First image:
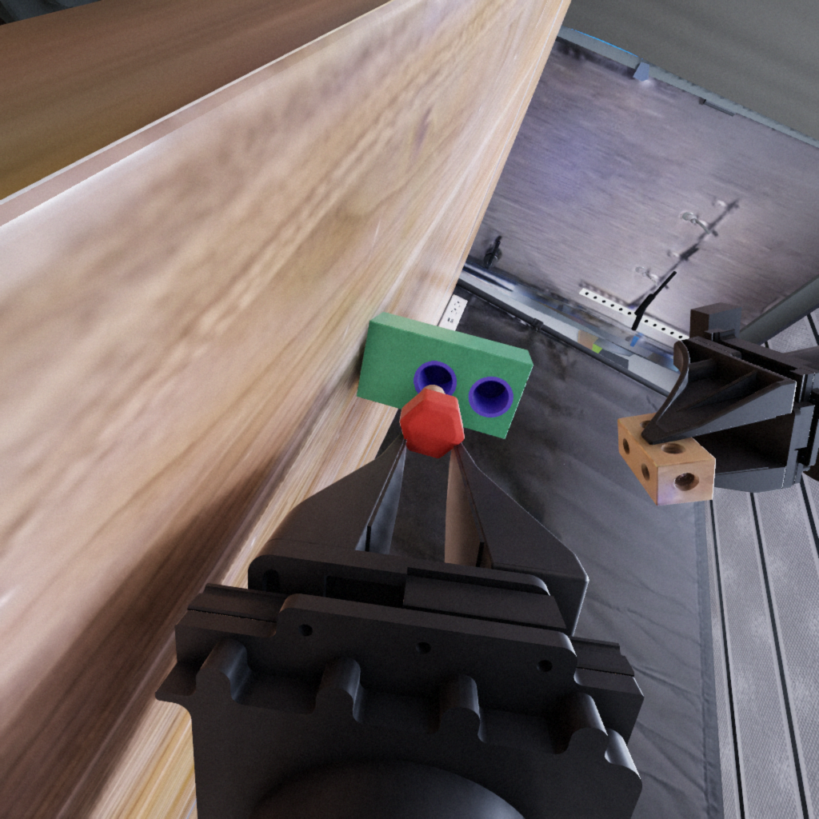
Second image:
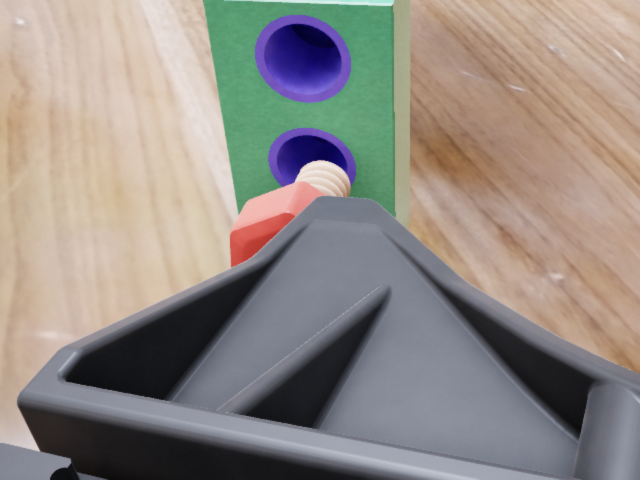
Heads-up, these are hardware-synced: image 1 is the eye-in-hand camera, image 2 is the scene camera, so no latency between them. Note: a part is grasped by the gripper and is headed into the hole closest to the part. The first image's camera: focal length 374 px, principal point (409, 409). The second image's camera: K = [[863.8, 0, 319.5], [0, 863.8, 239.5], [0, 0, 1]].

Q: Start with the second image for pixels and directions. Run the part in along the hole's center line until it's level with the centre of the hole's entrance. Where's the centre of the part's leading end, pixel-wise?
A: (330, 163)
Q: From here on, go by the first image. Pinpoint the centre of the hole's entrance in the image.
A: (434, 381)
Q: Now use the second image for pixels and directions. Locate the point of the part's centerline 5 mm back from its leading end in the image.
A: (319, 193)
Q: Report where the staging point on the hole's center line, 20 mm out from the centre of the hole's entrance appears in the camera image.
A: (291, 220)
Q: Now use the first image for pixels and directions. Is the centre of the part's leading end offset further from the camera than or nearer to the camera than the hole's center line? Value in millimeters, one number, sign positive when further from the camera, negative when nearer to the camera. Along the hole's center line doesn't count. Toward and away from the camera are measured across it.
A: 4.4
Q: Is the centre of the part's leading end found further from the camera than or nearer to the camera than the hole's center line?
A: further
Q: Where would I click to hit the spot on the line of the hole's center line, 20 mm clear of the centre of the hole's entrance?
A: (429, 397)
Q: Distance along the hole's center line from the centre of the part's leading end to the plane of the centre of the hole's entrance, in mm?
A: 7.2 mm
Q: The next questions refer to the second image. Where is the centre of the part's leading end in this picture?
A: (324, 182)
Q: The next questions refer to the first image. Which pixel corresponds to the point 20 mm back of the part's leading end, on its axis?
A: (432, 414)
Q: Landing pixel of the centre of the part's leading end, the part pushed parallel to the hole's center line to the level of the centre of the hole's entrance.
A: (434, 390)
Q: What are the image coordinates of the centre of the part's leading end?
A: (432, 396)
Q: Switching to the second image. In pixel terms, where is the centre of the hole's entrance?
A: (311, 165)
